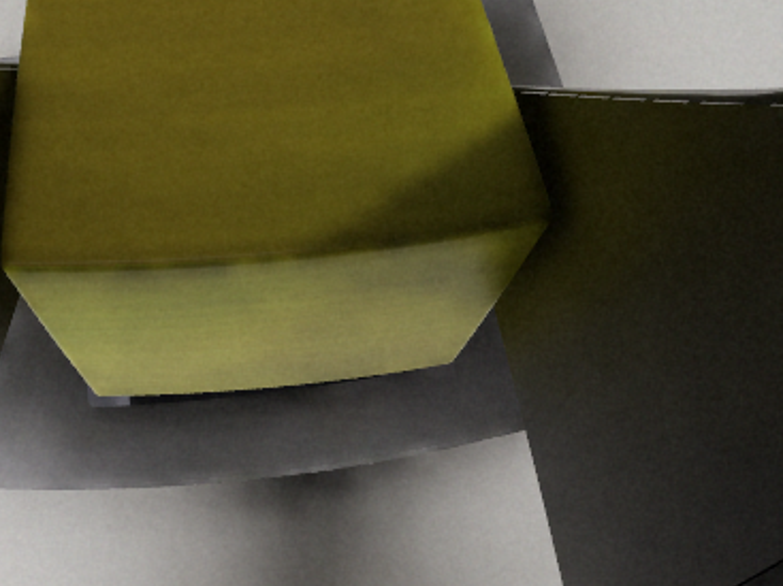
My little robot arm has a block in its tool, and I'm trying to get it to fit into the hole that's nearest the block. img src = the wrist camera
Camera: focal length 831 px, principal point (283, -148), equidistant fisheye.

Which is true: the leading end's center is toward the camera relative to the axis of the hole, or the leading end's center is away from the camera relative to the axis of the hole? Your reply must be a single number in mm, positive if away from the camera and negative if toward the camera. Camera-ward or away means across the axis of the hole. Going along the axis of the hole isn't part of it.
-4.0

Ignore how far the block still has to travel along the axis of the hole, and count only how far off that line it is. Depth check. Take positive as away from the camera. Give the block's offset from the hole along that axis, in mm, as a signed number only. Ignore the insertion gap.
-4.0

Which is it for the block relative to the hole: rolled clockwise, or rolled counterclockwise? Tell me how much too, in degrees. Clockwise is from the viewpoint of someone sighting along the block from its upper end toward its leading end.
Clockwise, 1.2°

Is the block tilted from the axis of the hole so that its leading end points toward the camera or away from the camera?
Toward

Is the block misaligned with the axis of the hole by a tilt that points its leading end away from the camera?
No

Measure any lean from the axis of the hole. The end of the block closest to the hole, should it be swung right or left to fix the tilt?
It should be swung right.

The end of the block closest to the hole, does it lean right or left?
It leans left.
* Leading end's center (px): (258, 232)
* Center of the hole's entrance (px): (246, 228)
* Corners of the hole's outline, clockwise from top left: (77, 99), (382, 58), (450, 362), (88, 407)
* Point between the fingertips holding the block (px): (257, 109)
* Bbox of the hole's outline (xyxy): [77, 58, 450, 407]
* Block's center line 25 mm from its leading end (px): (258, 152)
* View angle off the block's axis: 24.2°
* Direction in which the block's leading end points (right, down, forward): [-0.02, 0.77, 0.64]
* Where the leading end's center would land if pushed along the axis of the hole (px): (263, 247)
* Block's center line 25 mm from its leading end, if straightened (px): (242, 176)
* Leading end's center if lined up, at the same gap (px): (241, 212)
